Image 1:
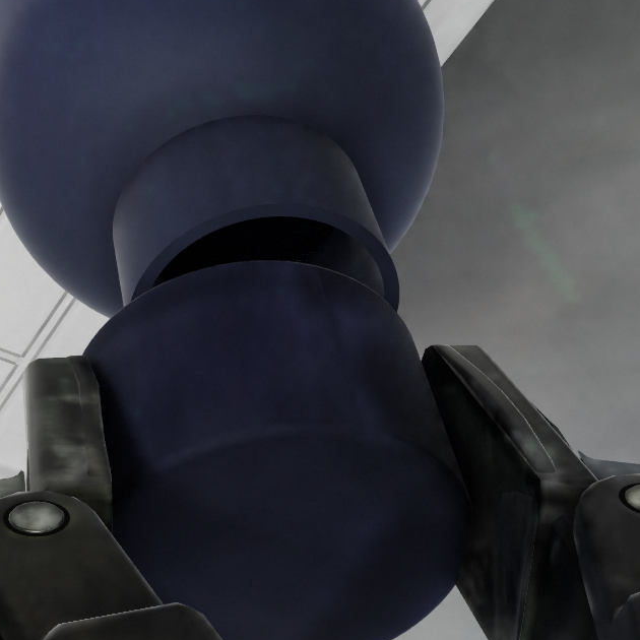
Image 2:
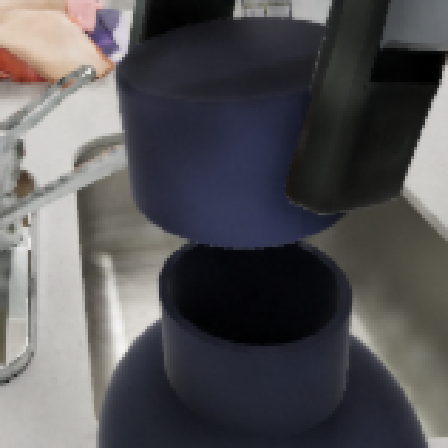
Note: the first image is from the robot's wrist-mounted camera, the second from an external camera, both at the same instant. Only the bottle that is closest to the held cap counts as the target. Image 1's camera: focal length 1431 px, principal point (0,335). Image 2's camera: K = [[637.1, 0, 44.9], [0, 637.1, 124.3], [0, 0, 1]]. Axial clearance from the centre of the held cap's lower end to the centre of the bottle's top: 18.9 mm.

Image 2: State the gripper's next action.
Shift the held cap 1.7 mm right and 7.3 mm to the near side. Then slide it straight on.
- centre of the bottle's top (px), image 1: (262,314)
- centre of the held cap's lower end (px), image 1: (241,390)
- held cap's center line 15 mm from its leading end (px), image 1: (260,481)
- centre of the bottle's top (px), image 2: (250,283)
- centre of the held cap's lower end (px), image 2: (239,183)
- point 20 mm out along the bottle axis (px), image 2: (249,199)
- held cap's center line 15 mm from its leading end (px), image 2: (235,115)
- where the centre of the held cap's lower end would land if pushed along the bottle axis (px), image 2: (241,260)
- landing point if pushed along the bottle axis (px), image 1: (217,294)
